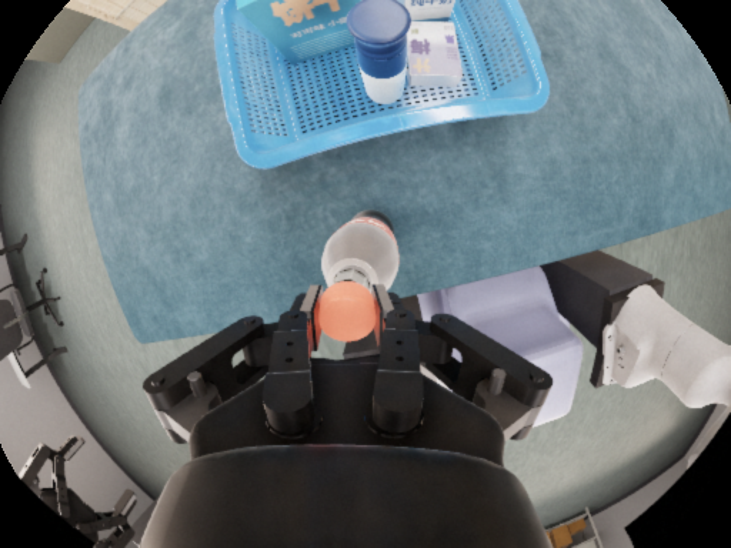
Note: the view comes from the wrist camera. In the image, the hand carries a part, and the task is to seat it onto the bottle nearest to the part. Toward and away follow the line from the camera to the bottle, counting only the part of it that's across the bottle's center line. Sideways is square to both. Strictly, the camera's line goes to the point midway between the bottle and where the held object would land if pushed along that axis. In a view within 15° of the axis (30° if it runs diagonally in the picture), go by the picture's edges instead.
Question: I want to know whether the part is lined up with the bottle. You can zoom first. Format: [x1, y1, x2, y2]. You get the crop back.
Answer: [280, 220, 430, 370]
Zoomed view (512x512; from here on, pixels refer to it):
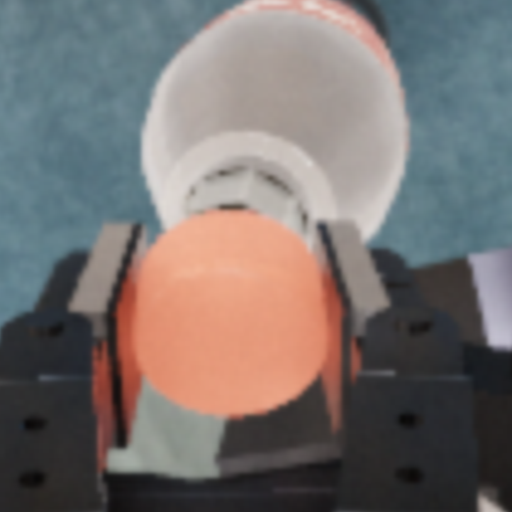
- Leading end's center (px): [229, 283]
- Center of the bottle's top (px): [231, 260]
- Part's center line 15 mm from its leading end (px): [230, 342]
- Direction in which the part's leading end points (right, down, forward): [-0.07, -0.50, 0.86]
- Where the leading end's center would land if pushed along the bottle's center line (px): [234, 270]
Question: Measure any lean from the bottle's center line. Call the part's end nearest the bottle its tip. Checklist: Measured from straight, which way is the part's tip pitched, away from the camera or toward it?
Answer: The tip is pitched 8.0° toward the camera.
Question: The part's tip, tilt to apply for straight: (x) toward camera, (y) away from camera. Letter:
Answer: y
